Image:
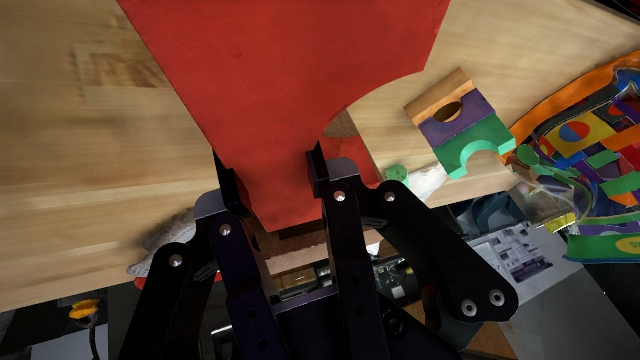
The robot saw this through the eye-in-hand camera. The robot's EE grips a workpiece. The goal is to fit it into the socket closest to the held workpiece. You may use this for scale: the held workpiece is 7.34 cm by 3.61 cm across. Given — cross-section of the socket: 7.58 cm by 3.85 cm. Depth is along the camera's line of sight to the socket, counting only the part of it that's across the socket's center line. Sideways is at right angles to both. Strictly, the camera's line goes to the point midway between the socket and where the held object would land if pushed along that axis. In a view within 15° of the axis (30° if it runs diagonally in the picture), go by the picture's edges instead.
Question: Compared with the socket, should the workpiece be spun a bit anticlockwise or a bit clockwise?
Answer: anticlockwise
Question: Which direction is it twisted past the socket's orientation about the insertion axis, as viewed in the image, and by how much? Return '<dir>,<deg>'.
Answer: clockwise,4
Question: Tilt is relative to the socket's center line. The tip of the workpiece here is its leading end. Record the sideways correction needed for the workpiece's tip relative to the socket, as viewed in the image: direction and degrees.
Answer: Left, 12°
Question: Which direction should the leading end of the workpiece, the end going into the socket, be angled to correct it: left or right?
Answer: left
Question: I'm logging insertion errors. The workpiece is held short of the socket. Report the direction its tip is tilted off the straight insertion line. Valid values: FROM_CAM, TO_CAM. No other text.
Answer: FROM_CAM
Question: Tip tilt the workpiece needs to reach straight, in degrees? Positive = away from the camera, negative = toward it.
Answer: -11°
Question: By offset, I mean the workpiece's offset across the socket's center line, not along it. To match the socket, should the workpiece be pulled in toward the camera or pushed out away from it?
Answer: Pushed out
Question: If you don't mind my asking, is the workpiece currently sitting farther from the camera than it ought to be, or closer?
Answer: closer
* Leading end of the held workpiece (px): (313, 195)
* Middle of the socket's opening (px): (321, 204)
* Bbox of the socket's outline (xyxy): [265, 175, 373, 240]
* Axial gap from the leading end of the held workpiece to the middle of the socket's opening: 13 mm
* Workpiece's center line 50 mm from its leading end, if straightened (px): (334, 152)
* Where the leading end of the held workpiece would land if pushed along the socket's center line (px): (309, 203)
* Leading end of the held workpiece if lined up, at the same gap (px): (326, 196)
